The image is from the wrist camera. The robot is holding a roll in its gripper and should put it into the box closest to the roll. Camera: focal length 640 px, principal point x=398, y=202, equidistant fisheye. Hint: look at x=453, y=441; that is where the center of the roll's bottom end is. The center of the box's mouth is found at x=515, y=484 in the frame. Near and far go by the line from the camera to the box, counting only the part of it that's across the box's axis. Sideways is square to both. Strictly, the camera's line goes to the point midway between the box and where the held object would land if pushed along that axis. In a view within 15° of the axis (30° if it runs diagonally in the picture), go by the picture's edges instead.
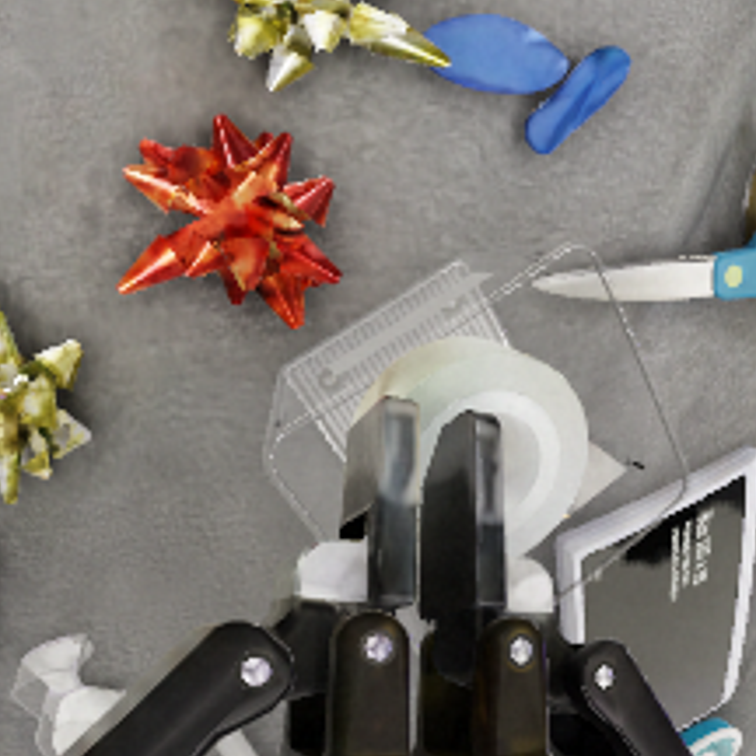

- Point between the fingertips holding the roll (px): x=424, y=428
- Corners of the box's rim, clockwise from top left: x=261, y=452, x=586, y=239, x=692, y=490, x=445, y=674
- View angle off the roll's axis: 30°
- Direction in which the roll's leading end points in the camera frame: [-0.29, 0.02, 0.96]
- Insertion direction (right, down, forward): [-0.28, -0.03, 0.96]
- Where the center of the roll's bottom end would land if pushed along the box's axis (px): x=450, y=437
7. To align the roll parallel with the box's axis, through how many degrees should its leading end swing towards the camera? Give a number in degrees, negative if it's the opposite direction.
2
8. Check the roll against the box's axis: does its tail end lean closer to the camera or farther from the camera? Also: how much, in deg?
2° closer
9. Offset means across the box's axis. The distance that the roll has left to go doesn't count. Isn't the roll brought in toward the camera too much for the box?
Yes
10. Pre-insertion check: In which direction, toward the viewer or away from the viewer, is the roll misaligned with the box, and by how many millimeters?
Toward the viewer, 25.3 mm
